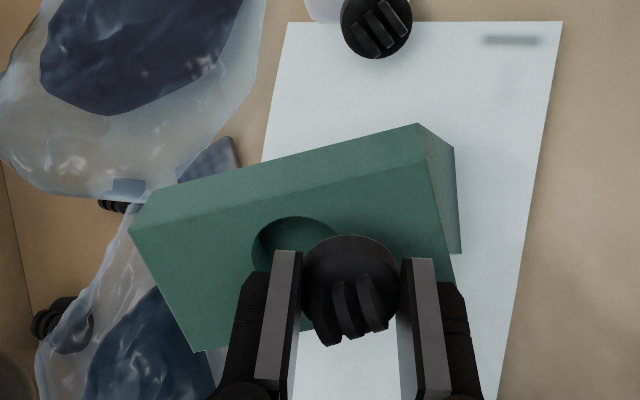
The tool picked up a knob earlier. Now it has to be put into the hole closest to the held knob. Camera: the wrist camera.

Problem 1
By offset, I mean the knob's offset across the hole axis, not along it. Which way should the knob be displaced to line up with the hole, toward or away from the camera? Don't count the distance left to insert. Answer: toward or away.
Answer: away
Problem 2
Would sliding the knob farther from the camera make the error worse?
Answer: No
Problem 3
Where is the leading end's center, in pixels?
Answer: (349, 275)
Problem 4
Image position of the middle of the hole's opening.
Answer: (298, 257)
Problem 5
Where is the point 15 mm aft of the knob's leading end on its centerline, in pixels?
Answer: (349, 313)
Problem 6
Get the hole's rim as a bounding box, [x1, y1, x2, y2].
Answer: [251, 216, 346, 295]
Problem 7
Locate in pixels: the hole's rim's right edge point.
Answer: (346, 262)
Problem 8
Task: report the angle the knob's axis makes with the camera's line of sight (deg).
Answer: 37
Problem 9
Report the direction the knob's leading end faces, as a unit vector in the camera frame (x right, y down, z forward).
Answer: [0.05, -0.50, 0.87]
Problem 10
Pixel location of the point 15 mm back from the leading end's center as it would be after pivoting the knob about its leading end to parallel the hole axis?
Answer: (348, 312)
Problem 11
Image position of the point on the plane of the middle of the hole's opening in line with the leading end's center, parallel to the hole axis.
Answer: (349, 250)
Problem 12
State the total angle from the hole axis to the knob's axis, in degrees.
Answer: 1
